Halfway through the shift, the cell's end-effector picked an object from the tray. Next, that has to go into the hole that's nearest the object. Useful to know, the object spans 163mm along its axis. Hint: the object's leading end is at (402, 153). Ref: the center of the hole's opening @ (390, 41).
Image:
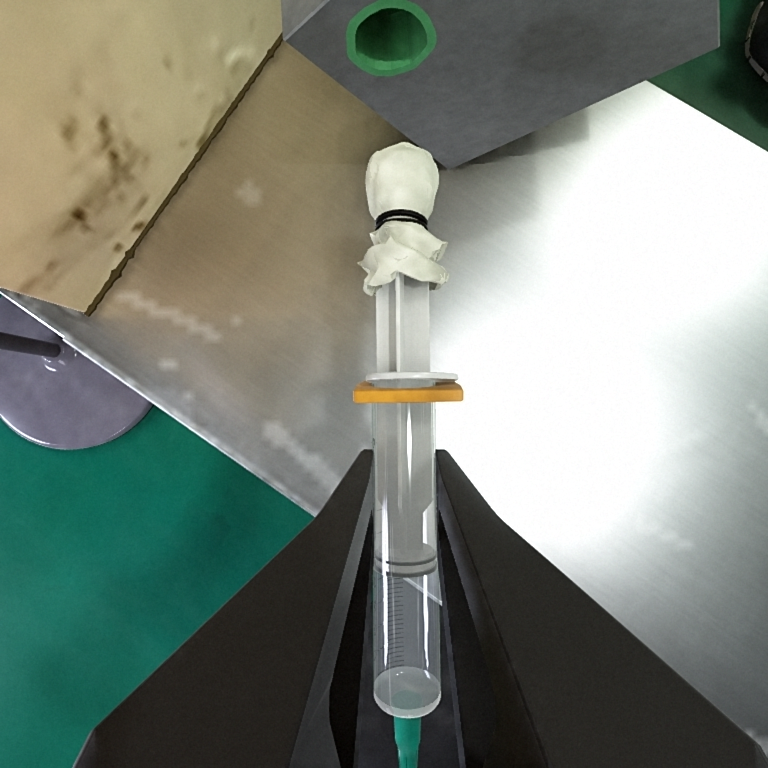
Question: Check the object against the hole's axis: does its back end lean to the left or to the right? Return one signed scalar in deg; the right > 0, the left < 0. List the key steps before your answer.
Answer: Leading end at (402, 153)
50 mm back along its center line: (404, 341)
If it were straight, that would be at (414, 341)
The difference has a component of 10.3 px to the left
At about 3.9 px/mm, that's 10.3 / 3.9 = 2.6 mm
Its back end leans asin(2.6 / 50) = 3° that way, so its leading end points to the right
Answer: -3

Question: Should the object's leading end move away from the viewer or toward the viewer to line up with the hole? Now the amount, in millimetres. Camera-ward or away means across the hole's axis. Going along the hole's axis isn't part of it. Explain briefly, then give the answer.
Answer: Leading end at (402, 153), hole at (390, 41)
Gap along the axis ≈ 35.1 mm
Pushed straight in, it lands at (393, 27)
Its miss has a component of 14.1 px toward the viewer
Scale that way ≈ 3.16 px/mm
Offset = 14.1 / 3.16 = 4.5 mm
Answer: 4.5 mm away

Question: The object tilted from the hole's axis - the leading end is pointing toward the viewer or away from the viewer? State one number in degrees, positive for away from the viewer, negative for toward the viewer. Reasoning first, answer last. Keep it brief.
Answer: Leading end at (402, 153)
50 mm back along its center line: (404, 341)
If it were straight, that would be at (414, 341)
The difference has a component of 0.5 px toward the viewer
At about 0.59 px/mm, that's 0.5 / 0.59 = 0.8 mm
Its back end leans asin(0.8 / 50) = 1° that way, so its leading end points away from the viewer
Answer: 1

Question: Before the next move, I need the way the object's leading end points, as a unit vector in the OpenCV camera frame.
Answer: [-0.01, -1.00, 0.07]

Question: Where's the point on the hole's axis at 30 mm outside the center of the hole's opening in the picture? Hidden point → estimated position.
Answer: (397, 145)

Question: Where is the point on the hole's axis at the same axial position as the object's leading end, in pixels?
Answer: (398, 163)
